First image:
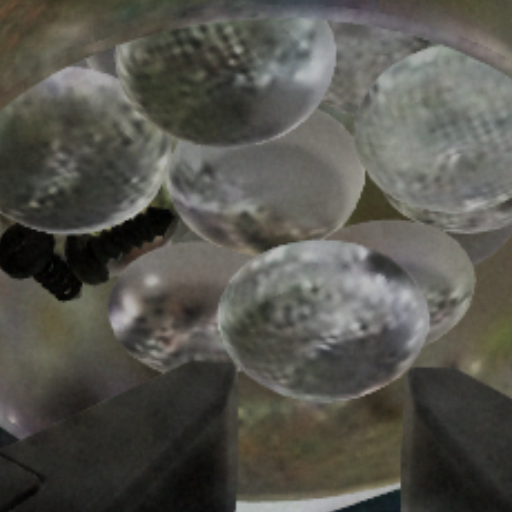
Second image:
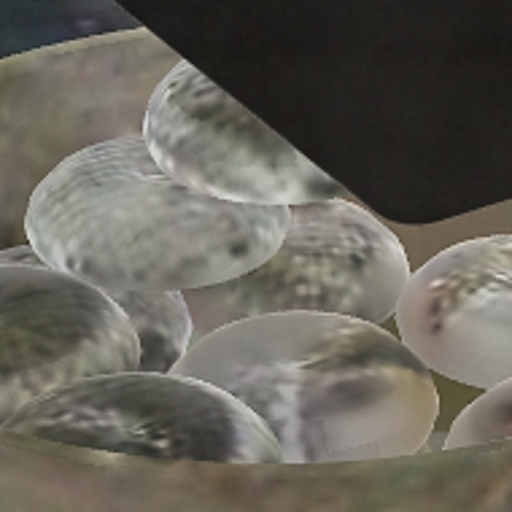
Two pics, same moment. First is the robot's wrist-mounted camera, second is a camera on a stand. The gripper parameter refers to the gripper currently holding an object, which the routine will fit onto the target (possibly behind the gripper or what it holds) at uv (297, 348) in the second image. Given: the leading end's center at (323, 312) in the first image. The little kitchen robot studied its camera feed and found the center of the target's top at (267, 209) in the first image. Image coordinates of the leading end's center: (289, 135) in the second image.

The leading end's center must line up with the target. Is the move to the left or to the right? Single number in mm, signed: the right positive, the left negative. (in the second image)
0

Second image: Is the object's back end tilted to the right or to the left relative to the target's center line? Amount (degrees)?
left, 2°

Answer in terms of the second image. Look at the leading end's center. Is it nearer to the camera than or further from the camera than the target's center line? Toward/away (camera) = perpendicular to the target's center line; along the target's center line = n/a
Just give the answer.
further

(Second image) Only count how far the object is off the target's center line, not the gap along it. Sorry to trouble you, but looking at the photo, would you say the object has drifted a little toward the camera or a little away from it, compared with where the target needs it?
away

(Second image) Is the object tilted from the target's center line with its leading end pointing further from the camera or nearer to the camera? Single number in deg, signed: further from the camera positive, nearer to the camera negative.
4

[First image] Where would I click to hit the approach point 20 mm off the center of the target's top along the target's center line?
(274, 409)

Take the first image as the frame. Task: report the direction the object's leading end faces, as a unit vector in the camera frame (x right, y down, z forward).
[0.06, -0.78, 0.63]

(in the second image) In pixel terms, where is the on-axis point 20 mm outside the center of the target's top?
(288, 8)

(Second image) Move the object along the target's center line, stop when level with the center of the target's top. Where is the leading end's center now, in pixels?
(294, 315)

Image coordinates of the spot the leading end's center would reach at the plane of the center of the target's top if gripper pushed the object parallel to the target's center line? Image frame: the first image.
(317, 205)

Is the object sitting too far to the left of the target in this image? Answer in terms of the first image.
No

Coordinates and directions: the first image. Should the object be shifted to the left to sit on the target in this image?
Yes

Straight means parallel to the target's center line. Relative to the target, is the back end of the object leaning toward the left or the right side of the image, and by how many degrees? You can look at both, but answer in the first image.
Toward the left side, 4 degrees

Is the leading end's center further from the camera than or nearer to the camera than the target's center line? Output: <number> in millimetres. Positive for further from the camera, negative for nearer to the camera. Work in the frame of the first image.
0

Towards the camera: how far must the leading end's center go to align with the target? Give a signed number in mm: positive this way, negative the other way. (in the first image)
0
